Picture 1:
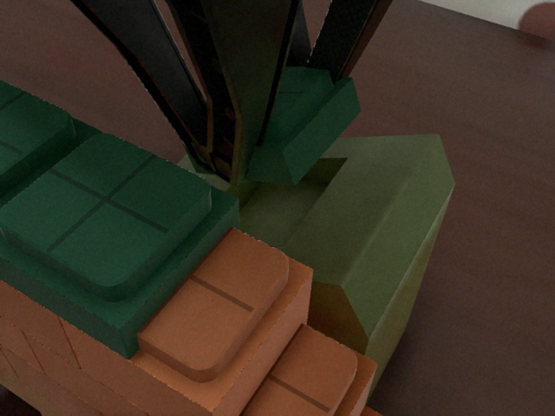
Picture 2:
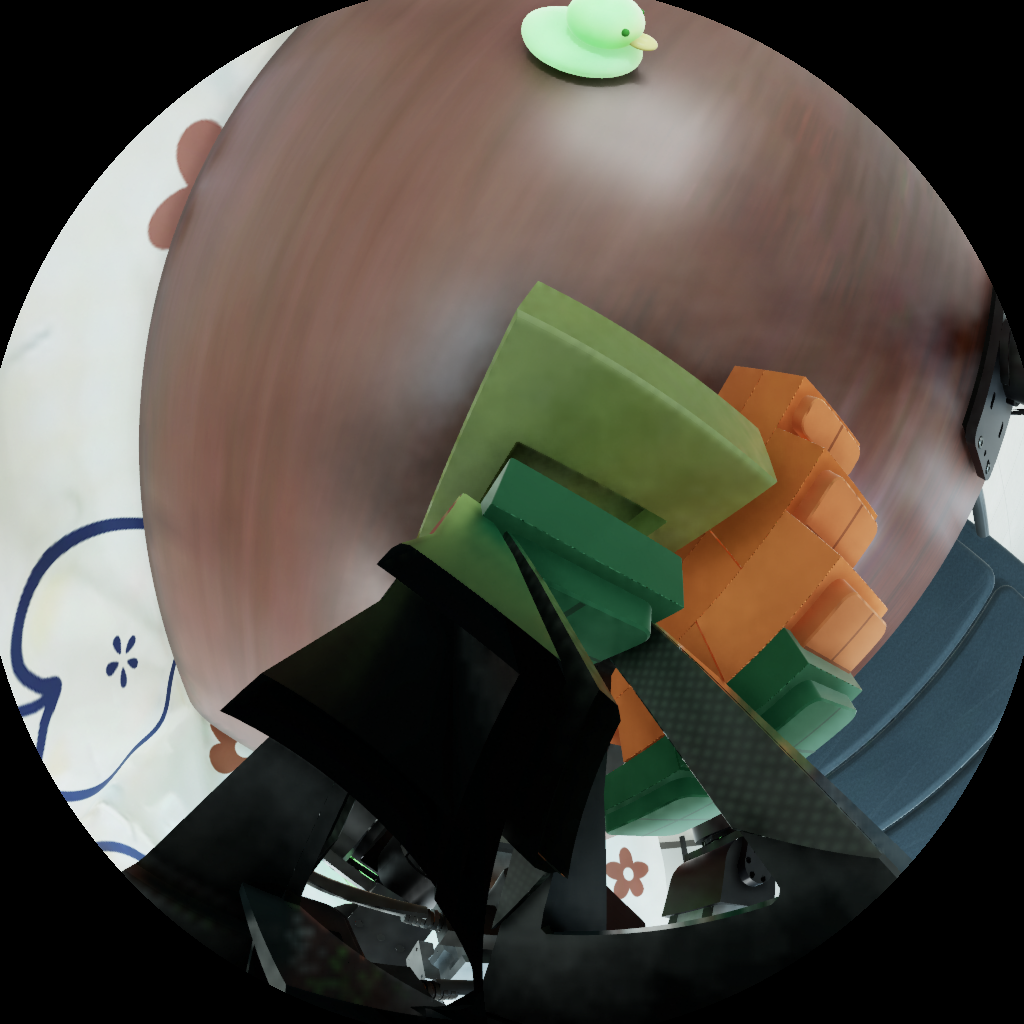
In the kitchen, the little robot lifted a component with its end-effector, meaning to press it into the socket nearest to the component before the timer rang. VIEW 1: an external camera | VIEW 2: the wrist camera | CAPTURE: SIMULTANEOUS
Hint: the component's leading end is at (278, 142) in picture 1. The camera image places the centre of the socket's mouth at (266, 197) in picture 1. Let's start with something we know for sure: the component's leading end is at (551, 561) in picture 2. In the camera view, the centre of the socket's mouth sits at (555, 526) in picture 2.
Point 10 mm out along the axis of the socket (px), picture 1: (250, 168)
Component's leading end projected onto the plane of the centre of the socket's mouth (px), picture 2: (565, 495)
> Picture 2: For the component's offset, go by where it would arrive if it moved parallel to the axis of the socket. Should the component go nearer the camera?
No
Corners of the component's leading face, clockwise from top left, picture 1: (195, 173), (265, 107), (362, 110), (294, 186)
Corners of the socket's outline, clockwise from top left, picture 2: (517, 440), (667, 521), (579, 582), (462, 530)
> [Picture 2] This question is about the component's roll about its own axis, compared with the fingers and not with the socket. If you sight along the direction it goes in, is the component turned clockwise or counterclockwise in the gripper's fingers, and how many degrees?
Counterclockwise, 9 degrees
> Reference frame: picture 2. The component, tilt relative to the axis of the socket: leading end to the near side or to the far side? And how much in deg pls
Far side, 6 degrees
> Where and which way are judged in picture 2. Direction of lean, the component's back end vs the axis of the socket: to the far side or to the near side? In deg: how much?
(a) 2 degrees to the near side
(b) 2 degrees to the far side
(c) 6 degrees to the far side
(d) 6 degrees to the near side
d
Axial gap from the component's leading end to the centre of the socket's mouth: 15.7 mm
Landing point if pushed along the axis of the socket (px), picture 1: (302, 190)
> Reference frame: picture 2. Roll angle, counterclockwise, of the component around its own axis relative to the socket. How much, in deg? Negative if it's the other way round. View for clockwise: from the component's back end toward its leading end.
-1
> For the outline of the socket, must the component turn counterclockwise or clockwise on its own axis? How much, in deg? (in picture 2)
Counterclockwise, 1 degree
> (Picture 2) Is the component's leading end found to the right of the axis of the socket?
Yes
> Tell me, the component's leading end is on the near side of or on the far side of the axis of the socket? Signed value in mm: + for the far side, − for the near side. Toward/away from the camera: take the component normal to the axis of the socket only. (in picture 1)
-5.4
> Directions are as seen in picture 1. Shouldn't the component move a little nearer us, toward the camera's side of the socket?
No
